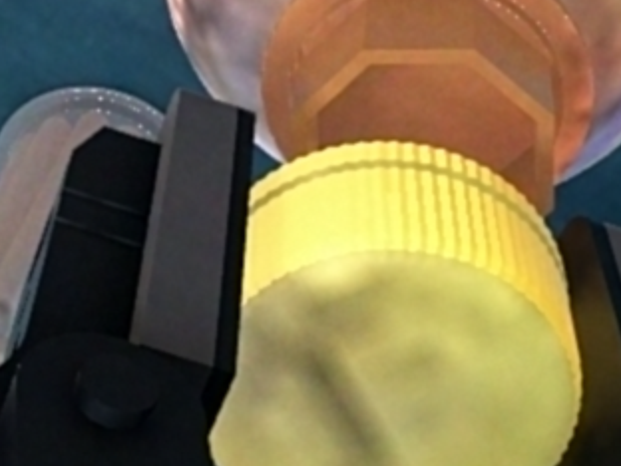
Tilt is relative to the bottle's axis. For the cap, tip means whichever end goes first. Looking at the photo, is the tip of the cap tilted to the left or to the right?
To the left.
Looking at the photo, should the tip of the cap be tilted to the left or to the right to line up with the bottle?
To the right.
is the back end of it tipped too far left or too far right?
right
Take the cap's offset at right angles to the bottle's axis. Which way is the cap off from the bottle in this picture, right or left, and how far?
Left, 3 mm
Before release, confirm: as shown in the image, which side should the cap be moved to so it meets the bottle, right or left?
Right
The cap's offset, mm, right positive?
-3 mm
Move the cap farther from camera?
No
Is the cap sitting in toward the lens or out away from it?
out
